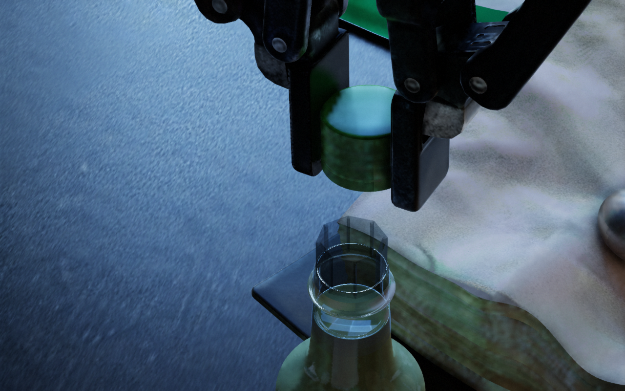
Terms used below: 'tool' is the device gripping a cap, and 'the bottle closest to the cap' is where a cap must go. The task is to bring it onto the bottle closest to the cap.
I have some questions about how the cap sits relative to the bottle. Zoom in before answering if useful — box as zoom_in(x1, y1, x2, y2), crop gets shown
zoom_in(210, 60, 470, 320)
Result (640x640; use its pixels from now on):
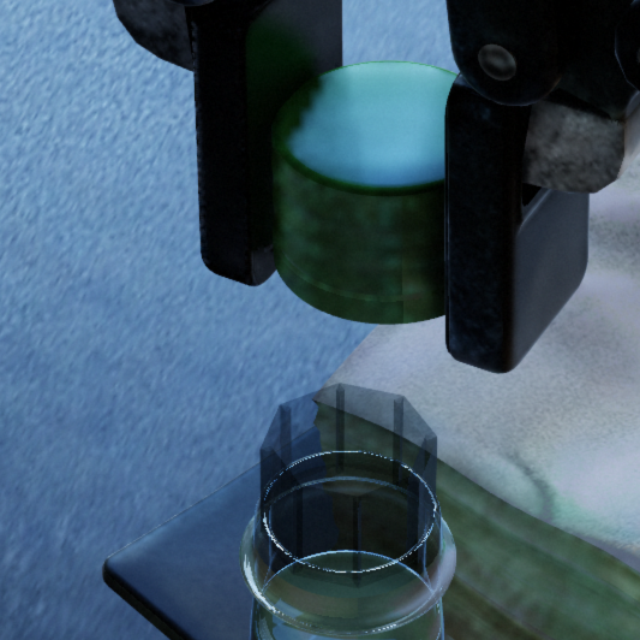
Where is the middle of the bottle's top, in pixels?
[349, 442]
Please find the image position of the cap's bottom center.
[389, 254]
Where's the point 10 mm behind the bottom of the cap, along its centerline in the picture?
[388, 181]
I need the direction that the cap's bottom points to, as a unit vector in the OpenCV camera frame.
[0.03, 0.78, 0.62]
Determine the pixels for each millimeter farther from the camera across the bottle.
6.0
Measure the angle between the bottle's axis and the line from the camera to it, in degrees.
46
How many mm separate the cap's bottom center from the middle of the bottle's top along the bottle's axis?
30 mm
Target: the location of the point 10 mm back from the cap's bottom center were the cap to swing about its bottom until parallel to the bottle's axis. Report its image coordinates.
[390, 185]
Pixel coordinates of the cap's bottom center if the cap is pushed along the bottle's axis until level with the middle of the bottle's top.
[385, 448]
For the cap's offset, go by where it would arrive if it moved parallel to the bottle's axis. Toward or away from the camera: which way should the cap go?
Away from the camera
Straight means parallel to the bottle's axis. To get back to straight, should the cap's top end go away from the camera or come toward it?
Toward
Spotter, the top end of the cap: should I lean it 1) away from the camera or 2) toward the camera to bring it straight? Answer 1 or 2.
2
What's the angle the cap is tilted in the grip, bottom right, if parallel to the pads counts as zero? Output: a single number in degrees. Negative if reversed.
+1
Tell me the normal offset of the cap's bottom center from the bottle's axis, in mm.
4
